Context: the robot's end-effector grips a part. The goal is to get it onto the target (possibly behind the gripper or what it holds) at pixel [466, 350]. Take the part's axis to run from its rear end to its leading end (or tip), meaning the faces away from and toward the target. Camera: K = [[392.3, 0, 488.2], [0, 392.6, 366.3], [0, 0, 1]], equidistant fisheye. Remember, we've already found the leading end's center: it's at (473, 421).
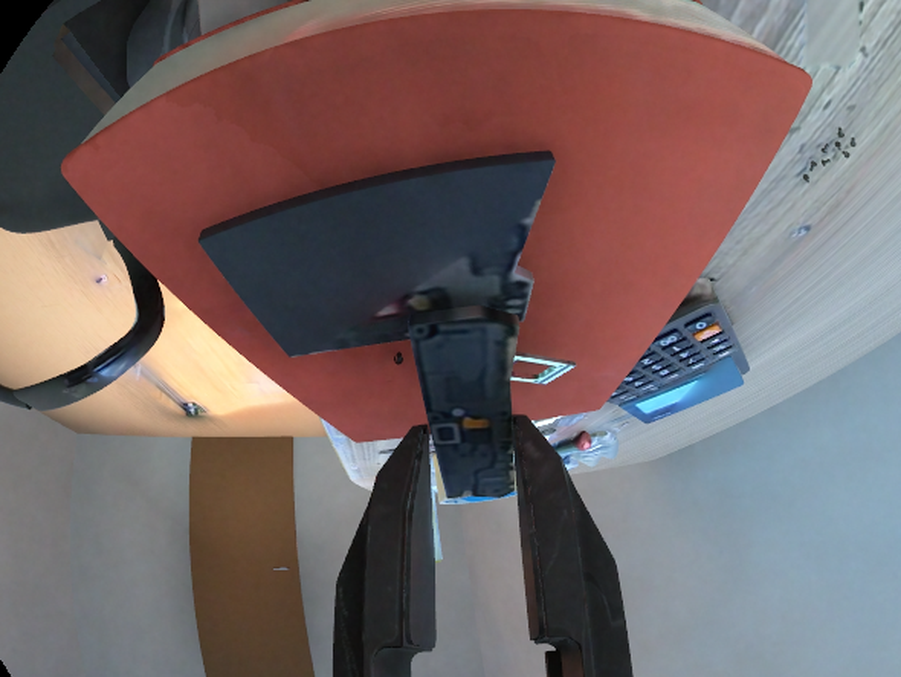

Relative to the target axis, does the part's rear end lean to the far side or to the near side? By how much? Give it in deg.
near side, 24 degrees
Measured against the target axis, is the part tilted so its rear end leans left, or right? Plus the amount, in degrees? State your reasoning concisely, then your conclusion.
Leading end at (473, 421)
10 mm back along its center line: (475, 454)
If it were straight, that would be at (479, 461)
The difference has a component of 3.1 px left
At about 4.26 px/mm, that's 3.1 / 4.26 = 0.7 mm
Its rear end leans asin(0.7 / 10) = 4° that way, so its leading end points right
Answer: left, 4 degrees
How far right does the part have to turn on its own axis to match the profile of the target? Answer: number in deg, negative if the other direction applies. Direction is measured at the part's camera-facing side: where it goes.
-1
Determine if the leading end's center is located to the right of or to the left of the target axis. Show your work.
Leading end at (473, 421), target at (466, 350)
Gap along the axis ≈ 19.3 mm
Pushed straight on, it lands at (464, 351)
Its miss has a component of 2.7 px left
Scale that way ≈ 3.78 px/mm
Offset = 2.7 / 3.78 = 0.7 mm
Answer: left
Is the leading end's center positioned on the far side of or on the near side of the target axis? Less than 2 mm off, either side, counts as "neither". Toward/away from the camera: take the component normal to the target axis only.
neither
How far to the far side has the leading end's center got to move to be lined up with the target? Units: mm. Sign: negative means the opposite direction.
-0.7
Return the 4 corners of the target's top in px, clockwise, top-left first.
(52, 169), (823, 71), (600, 410), (354, 444)
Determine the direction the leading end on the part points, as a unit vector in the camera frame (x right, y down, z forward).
[-0.06, -0.67, 0.74]
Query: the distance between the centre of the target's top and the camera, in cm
10.3 cm
